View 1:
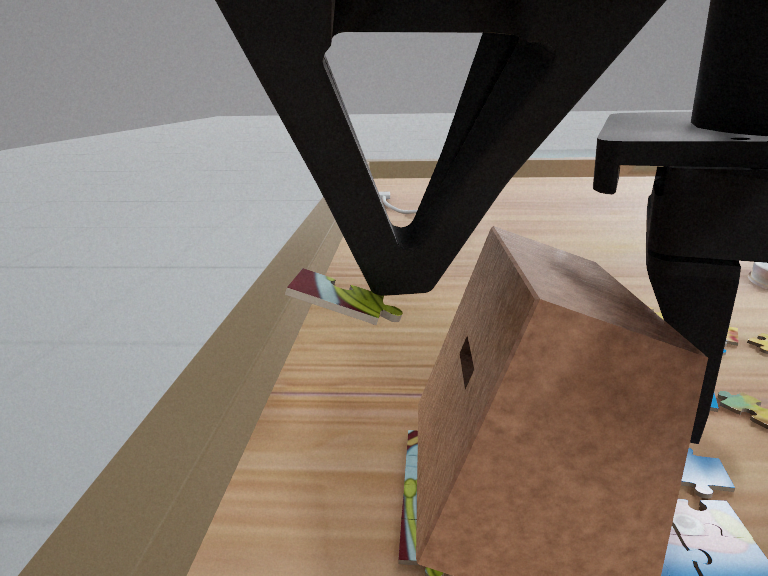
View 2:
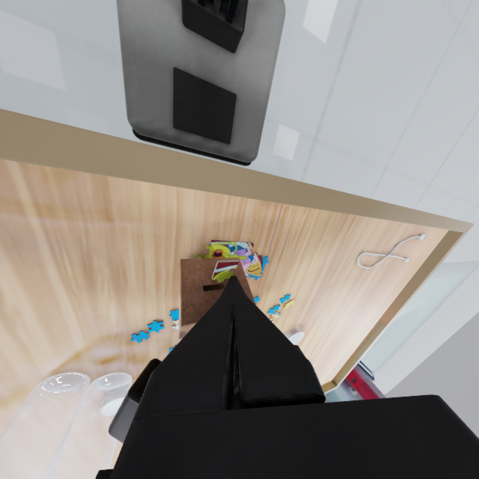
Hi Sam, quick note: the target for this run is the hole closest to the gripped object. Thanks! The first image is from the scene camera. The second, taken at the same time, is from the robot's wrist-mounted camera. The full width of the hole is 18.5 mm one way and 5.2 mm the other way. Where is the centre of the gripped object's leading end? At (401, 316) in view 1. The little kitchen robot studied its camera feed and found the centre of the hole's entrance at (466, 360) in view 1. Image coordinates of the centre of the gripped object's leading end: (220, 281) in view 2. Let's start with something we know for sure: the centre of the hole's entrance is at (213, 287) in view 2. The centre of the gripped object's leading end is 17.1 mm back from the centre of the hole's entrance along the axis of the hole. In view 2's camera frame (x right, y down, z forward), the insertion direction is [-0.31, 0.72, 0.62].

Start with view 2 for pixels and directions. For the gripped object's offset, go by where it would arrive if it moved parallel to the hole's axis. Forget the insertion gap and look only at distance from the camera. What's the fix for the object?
Move it away from the camera.
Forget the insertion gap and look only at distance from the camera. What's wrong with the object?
Too close to the camera.
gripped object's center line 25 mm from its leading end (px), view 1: (294, 280)
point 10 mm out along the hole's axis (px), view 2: (216, 281)
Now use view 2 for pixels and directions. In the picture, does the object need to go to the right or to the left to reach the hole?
It needs to go to the left.
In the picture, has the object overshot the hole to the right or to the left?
It has overshot to the right.
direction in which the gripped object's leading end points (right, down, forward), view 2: [-0.31, 0.73, 0.61]
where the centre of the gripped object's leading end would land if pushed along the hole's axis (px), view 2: (215, 292)
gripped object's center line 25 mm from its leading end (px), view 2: (228, 261)
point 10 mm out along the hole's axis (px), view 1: (424, 346)
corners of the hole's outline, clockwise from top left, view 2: (202, 285), (223, 283), (224, 288), (203, 291)
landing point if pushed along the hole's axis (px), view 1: (473, 341)
